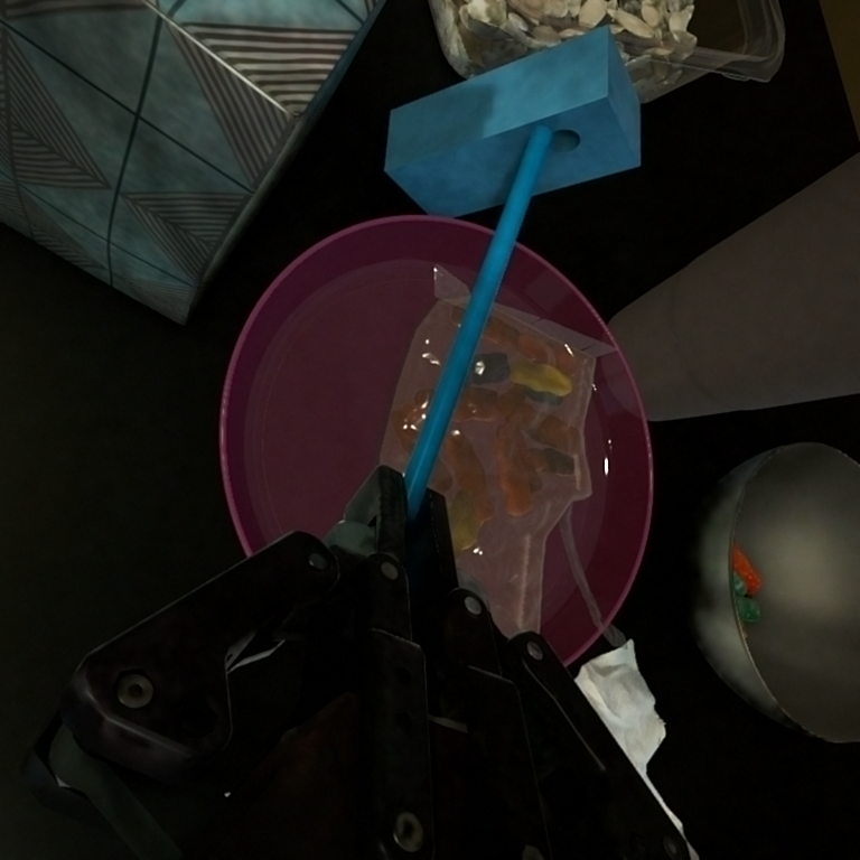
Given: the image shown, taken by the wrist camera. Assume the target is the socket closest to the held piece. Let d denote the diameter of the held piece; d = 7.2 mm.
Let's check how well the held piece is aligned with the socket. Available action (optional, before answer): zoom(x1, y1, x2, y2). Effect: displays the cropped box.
zoom(450, 60, 610, 220)
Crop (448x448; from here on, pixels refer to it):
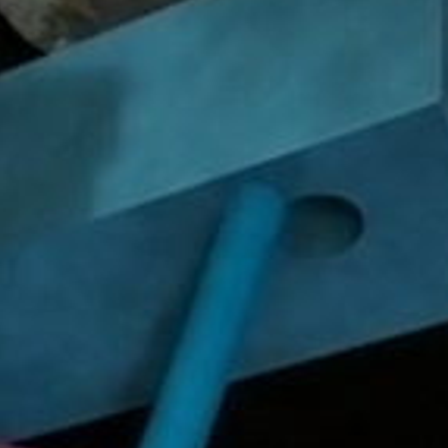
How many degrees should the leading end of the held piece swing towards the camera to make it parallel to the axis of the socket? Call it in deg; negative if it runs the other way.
+6
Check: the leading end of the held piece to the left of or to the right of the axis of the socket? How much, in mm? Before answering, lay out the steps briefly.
Leading end at x=261, y=202, socket at x=315, y=227
Gap along the axis ≈ 3.1 mm
Pushed straight in, it lands at x=261, y=181
Its miss has a component of 55.6 px to the left
Scale that way ≈ 8.01 px/mm
Offset = 55.6 / 8.01 = 6.9 mm
Answer: Left, 6.9 mm
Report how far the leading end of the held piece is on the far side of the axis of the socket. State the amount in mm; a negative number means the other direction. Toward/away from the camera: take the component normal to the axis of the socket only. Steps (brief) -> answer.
Leading end at x=261, y=202, socket at x=315, y=227
Gap along the axis ≈ 3.1 mm
Pushed straight in, it lands at x=261, y=181
Its miss has a component of 48.3 px nearer to the camera
Scale that way ≈ 5.48 px/mm
Offset = 48.3 / 5.48 = 8.8 mm
Answer: -8.8
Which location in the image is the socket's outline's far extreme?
x=314, y=258
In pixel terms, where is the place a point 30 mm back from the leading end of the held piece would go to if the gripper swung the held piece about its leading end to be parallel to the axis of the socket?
x=253, y=415
